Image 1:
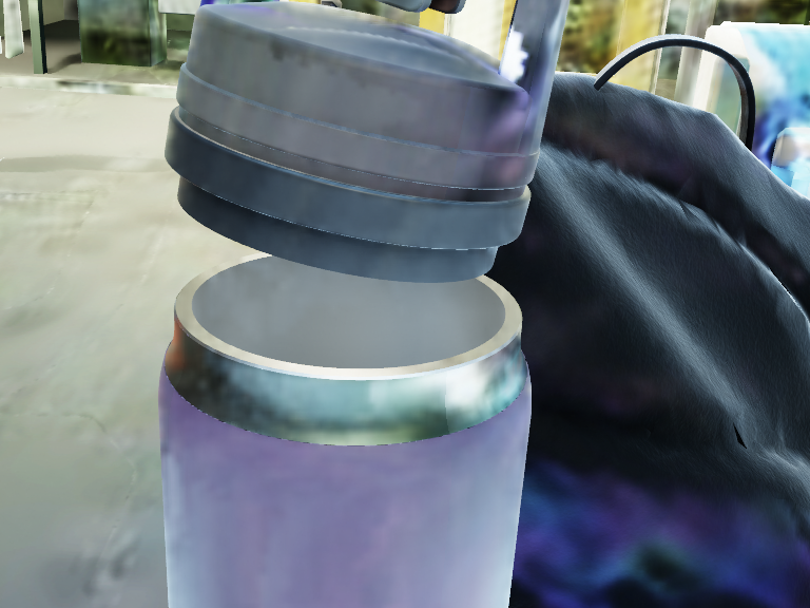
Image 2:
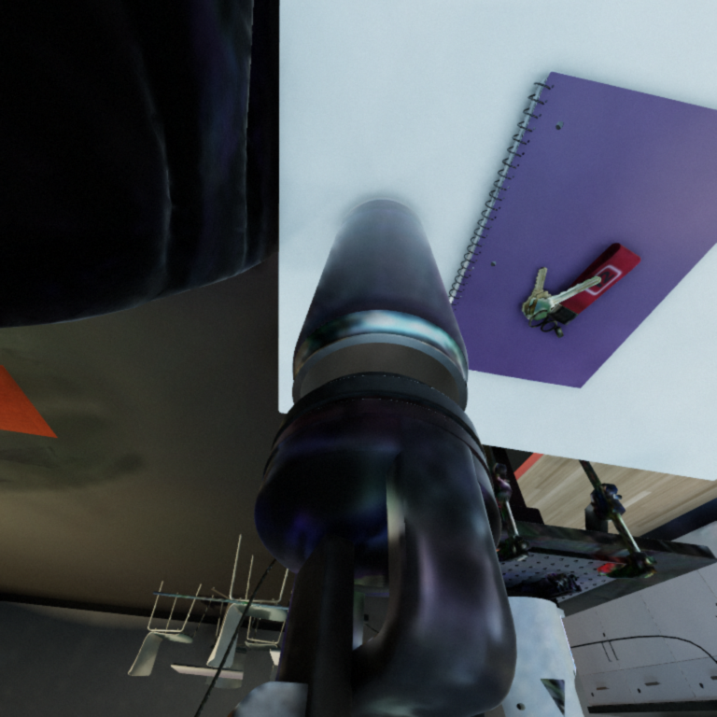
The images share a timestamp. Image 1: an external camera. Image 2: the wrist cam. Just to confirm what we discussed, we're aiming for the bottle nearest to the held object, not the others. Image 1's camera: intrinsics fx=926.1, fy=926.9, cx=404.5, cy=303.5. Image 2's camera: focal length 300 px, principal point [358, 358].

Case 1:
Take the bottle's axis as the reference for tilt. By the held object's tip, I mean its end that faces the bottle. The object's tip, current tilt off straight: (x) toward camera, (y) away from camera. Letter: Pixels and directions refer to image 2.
y
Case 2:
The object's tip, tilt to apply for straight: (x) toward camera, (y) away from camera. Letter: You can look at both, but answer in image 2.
x
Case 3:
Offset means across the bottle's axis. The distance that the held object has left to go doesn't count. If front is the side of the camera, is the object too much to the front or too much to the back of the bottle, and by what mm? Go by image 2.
Too much to the back, 3.0 mm.
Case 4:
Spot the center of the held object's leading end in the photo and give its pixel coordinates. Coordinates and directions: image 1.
[339, 222]
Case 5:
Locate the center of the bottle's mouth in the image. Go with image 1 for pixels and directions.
[350, 300]
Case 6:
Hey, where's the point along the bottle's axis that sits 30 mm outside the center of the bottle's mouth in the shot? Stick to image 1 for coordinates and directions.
[355, 170]
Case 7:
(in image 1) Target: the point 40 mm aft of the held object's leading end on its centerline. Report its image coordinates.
[379, 37]
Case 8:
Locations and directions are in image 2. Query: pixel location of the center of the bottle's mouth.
[378, 405]
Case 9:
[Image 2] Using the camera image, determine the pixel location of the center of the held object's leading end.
[376, 443]
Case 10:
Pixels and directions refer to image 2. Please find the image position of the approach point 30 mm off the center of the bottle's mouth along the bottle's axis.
[377, 466]
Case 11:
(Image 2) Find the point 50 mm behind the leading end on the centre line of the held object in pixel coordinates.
[372, 584]
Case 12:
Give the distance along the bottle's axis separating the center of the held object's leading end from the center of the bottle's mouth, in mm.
18.2 mm
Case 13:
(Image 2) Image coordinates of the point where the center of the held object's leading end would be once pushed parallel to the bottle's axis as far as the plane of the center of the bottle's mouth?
[376, 409]
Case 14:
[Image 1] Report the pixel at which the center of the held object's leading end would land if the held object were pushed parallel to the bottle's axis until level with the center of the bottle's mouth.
[337, 300]
